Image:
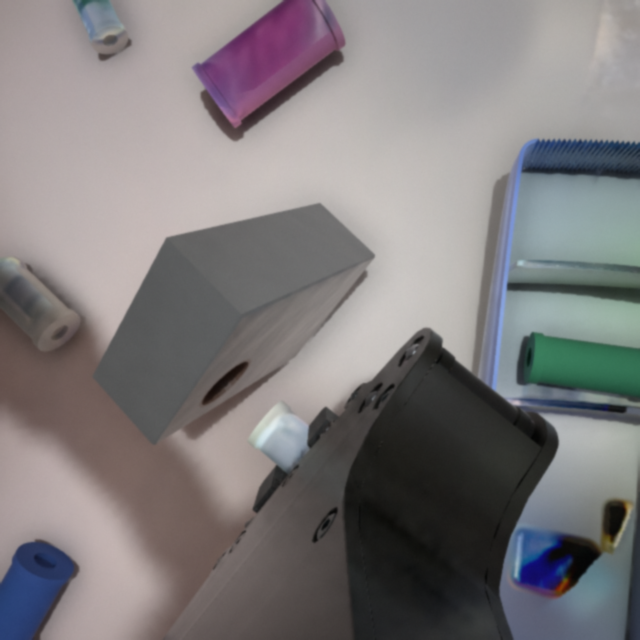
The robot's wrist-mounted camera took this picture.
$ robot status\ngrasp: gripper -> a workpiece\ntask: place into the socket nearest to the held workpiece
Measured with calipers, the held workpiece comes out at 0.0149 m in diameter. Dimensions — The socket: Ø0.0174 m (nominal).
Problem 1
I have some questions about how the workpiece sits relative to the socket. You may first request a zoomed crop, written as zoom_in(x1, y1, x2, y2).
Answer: zoom_in(180, 310, 340, 470)
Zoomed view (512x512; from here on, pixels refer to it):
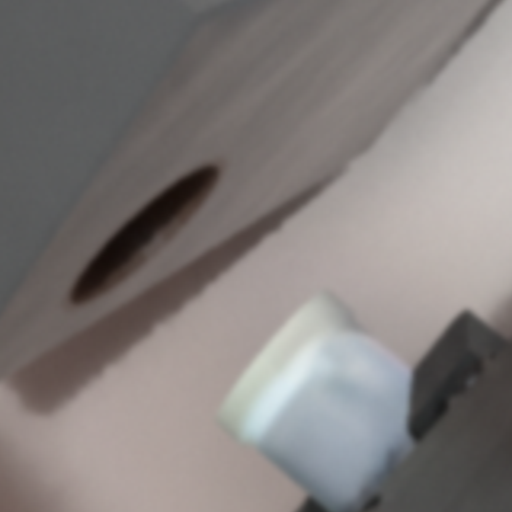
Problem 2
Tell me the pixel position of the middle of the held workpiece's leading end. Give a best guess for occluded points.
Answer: (272, 356)
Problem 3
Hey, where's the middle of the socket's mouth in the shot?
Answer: (146, 234)
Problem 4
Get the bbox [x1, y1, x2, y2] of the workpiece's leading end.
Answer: [214, 289, 328, 424]
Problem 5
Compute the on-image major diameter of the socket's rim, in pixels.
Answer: 200 px
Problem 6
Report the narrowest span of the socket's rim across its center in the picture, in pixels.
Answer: 41 px
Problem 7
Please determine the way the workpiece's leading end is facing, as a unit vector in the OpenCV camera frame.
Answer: [-0.77, -0.61, 0.16]
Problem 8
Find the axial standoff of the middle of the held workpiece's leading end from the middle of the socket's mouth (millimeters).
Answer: 16 mm
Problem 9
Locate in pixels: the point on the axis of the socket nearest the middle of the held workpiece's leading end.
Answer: (267, 363)
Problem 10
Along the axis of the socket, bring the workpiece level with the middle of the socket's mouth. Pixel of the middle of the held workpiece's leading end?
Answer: (149, 226)
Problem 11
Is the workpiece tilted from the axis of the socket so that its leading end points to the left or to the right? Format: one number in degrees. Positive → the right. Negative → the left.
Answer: -6
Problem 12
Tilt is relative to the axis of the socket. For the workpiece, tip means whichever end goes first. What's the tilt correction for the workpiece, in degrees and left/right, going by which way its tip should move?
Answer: 6° right
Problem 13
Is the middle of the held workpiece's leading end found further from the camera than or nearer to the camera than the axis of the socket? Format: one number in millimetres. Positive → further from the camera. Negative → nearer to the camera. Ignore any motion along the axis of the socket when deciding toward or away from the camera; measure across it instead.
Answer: -2
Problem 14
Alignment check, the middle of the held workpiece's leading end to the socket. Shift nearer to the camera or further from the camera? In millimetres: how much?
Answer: further, 2 mm
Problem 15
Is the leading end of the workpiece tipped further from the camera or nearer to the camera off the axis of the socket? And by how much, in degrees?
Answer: 0°
